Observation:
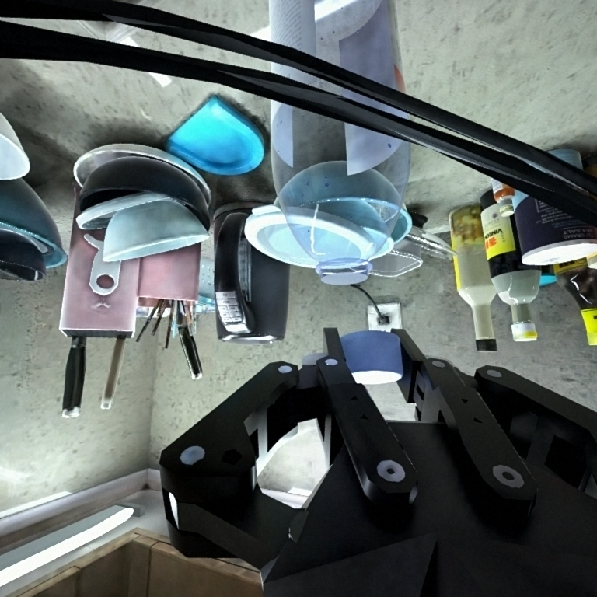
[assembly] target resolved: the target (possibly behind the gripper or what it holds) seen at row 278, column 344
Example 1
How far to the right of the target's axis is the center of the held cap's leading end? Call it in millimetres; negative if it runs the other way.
+11

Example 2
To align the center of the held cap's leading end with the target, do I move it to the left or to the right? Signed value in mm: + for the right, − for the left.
-11

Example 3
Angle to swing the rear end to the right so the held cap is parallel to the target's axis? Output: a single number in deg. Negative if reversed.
-1

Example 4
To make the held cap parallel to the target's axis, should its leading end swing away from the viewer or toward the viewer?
toward

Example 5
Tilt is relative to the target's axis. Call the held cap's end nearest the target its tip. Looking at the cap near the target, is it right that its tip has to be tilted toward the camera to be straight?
Yes

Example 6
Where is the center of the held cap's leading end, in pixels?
[368, 340]

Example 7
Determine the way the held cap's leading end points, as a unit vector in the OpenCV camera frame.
[0.02, -0.89, 0.45]

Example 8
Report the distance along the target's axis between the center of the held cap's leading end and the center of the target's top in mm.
33 mm

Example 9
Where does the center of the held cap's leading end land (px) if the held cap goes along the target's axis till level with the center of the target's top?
[364, 276]

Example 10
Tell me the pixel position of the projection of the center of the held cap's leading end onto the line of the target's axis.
[346, 341]

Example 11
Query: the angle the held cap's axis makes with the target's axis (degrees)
15
